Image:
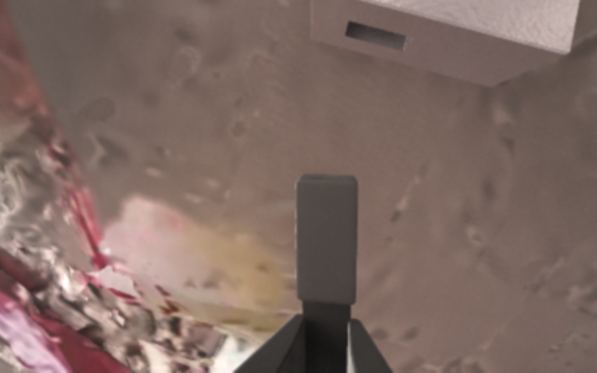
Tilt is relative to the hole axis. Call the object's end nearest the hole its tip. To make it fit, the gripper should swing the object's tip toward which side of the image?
Right
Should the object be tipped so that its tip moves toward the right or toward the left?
Its tip should move toward the right.
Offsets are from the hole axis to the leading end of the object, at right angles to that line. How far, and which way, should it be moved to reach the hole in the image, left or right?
3 mm right
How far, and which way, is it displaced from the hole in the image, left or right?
3 mm left
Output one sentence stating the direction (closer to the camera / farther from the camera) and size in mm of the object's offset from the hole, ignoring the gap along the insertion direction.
The object is 1 mm farther from the camera.
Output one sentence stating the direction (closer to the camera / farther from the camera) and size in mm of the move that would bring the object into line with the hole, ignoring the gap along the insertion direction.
Move it 1 mm closer to the camera.
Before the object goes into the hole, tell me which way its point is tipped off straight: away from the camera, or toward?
Toward
